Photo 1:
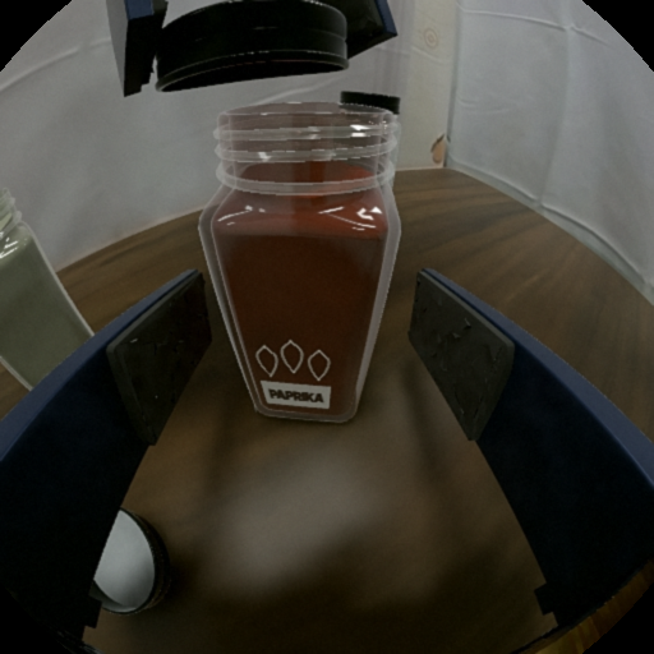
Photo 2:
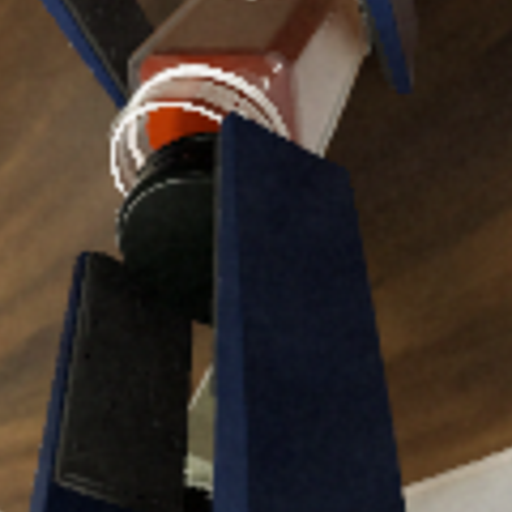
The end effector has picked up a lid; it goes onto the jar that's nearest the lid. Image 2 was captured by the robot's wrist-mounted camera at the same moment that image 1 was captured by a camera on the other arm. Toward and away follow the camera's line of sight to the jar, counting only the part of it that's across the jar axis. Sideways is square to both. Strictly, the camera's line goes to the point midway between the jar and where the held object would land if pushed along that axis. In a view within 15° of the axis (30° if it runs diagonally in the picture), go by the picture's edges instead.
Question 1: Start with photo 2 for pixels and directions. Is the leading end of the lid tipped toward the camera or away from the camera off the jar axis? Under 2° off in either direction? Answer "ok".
ok
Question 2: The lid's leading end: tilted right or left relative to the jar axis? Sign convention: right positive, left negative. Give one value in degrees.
-3
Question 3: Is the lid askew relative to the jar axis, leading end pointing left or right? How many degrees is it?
left, 3°
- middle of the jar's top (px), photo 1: (306, 105)
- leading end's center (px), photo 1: (252, 73)
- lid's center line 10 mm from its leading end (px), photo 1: (250, 34)
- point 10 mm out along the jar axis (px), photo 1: (306, 60)
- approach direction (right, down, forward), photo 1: [-0.04, 0.67, 0.74]
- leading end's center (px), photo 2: (232, 217)
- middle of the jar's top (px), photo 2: (185, 174)
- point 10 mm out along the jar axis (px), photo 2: (167, 200)
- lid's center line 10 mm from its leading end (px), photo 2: (217, 248)
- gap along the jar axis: 8.0 mm
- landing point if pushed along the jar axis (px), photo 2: (244, 195)
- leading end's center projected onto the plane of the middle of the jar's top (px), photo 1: (253, 106)
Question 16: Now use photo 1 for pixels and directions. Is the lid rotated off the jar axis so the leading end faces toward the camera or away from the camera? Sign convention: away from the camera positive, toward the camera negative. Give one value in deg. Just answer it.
-2
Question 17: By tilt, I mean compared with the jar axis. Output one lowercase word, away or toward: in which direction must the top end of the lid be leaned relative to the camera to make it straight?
toward
